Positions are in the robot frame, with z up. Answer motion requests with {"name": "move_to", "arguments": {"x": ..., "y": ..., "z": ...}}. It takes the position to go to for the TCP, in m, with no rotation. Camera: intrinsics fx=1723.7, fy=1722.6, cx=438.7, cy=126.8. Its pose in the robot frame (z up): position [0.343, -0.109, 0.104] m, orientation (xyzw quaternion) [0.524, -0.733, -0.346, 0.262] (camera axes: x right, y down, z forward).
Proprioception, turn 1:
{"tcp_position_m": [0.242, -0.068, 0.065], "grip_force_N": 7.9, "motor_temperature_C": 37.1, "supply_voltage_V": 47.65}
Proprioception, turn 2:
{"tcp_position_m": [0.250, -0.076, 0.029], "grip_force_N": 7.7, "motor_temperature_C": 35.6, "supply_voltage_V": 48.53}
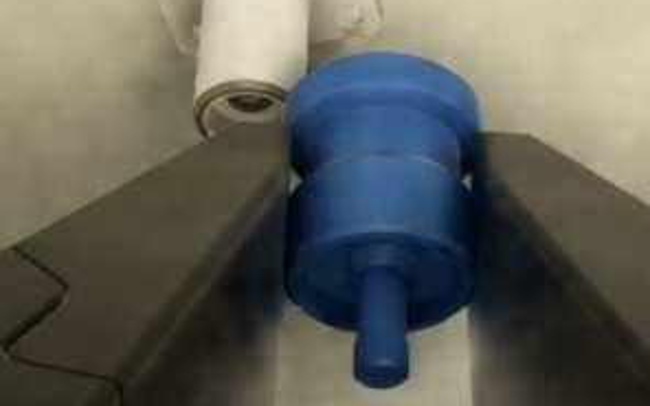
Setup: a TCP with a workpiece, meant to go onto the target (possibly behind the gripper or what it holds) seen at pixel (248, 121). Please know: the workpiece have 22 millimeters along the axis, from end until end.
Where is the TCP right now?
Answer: [0.250, -0.076, 0.029]

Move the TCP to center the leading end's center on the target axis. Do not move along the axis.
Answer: {"name": "move_to", "arguments": {"x": 0.251, "y": -0.066, "z": 0.029}}
